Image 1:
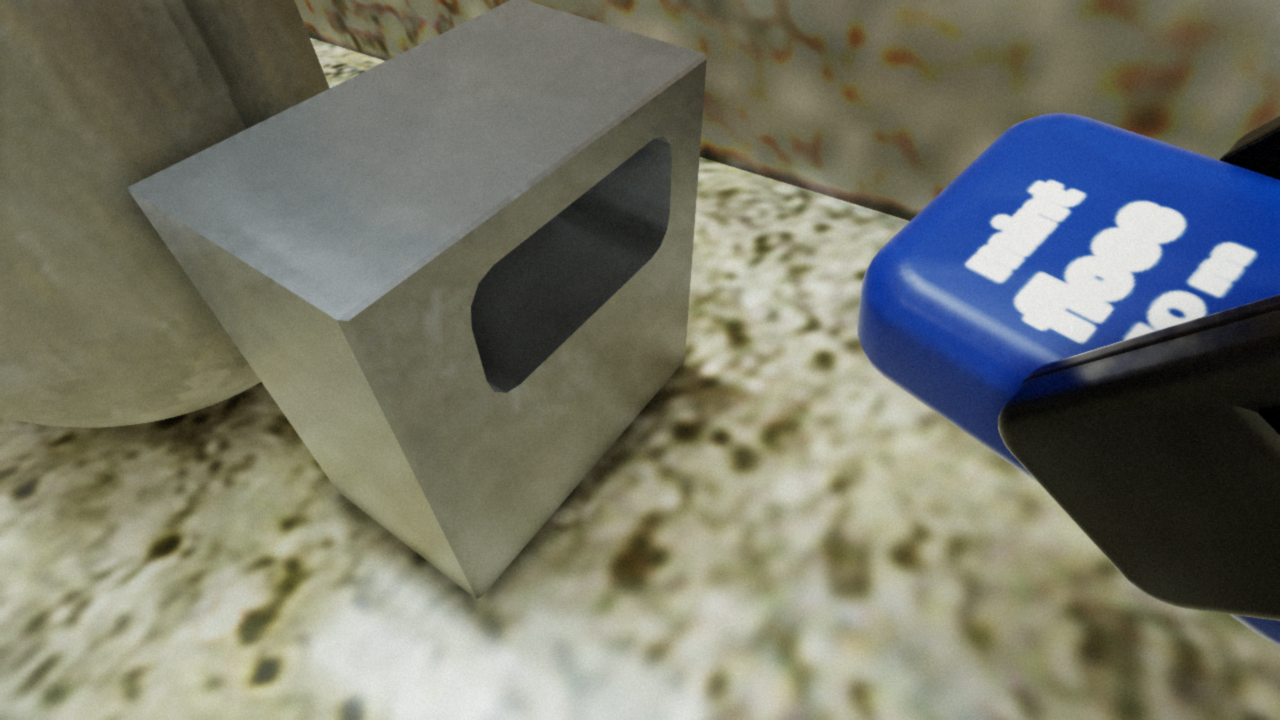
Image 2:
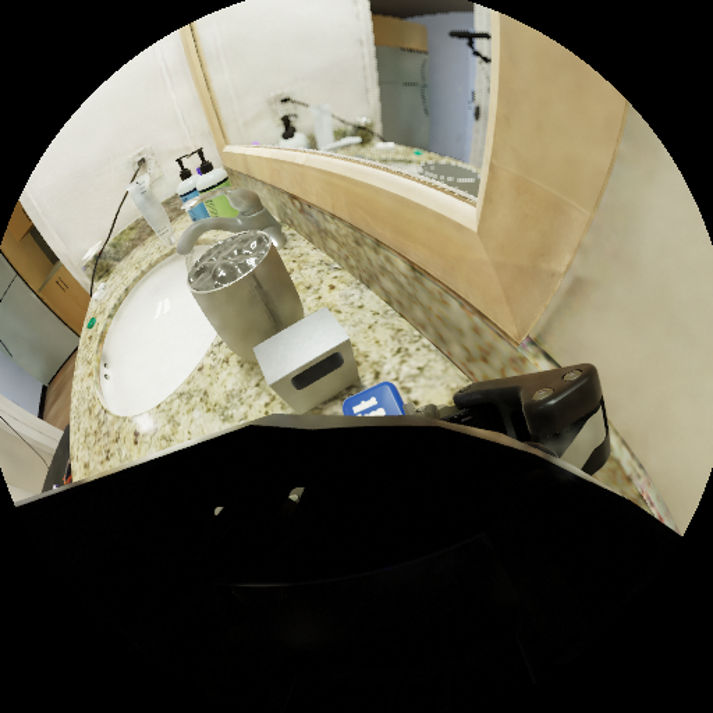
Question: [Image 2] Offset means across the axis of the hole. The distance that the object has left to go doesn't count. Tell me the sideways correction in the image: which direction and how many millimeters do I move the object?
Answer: Left, 20.4 mm
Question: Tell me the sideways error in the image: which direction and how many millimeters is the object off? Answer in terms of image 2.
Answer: Right, 20.4 mm
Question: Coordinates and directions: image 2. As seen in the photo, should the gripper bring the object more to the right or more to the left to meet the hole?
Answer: It should bring it more to the left.
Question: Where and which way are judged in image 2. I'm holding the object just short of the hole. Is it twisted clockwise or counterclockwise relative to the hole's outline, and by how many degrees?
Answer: Counterclockwise, 13 degrees.
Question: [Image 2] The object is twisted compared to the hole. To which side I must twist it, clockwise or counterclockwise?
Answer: Clockwise
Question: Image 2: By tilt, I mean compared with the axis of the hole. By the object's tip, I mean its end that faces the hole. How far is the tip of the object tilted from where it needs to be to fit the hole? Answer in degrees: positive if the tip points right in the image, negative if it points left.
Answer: +14°
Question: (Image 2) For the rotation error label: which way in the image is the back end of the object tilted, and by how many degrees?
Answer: Left, 14°
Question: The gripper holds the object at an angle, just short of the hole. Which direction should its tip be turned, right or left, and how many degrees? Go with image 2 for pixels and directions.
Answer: Left, 14 degrees
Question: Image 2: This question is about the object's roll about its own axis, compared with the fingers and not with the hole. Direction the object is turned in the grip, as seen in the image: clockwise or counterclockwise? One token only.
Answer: counterclockwise
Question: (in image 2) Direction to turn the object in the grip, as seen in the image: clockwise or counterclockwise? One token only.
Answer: clockwise
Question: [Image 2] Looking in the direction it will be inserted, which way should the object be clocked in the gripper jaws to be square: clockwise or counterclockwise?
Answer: Clockwise
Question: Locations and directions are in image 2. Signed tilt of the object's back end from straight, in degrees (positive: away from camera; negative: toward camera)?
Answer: -3°
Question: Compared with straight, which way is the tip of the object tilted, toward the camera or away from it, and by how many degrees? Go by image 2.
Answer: Away from the camera, 3°
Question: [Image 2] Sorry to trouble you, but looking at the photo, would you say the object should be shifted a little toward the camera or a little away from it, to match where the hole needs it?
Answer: away
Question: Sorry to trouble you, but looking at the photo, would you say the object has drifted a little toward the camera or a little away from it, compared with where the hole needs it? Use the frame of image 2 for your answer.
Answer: toward
